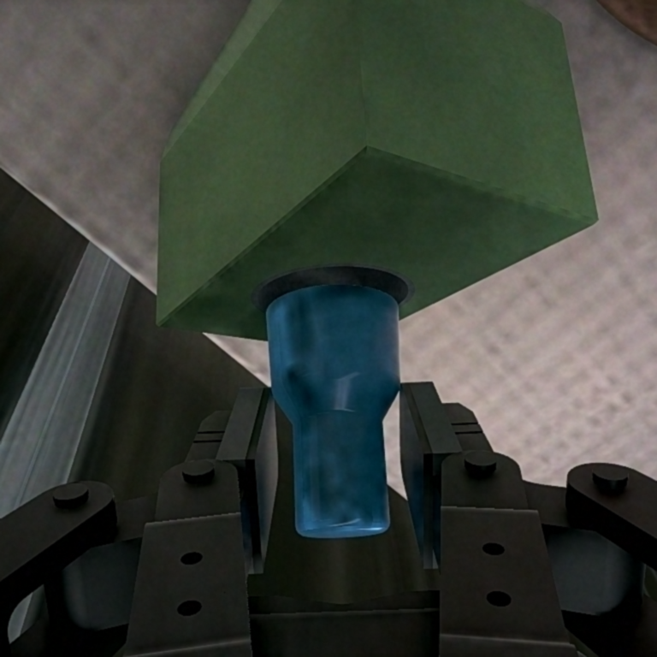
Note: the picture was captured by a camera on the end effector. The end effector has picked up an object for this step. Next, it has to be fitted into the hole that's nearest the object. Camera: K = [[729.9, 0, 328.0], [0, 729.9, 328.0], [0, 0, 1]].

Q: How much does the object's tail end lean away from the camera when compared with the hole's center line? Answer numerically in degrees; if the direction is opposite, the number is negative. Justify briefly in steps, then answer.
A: If it were straight, the object would be seen about 70° from end-on
It's seen about 68° from end-on
Its tail end leans 70 - 68 = 2° closer to the camera, so its leading end points farther from the camera
Answer: -2
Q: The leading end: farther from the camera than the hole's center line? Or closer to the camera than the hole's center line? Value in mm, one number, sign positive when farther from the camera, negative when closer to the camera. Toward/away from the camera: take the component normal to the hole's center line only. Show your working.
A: Leading end at [332, 311], hole at [333, 296]
Gap along the axis ≈ 1.2 mm
Pushed straight in, it lands at [331, 306]
Its miss has a component of 9.3 px farther from the camera
Scale that way ≈ 1.64 px/mm
Offset = 9.3 / 1.64 = 5.7 mm
Answer: 5.7
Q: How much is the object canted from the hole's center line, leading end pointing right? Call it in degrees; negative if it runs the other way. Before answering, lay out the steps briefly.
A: Leading end at [332, 311]
30 mm back along its center line: [338, 446]
If it were straight, that would be at [340, 447]
The difference has a component of 1.1 px left
At about 4.87 px/mm, that's 1.1 / 4.87 = 0.2 mm
Its tail end leans asin(0.2 / 30) = 0° that way
Answer: 0
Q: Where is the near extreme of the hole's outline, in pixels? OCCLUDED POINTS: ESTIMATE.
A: [331, 266]
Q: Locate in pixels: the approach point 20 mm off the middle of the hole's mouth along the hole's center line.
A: [338, 388]
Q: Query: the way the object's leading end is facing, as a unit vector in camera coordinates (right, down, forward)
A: [-0.04, -0.93, 0.36]
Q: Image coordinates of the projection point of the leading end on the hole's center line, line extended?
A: [333, 301]
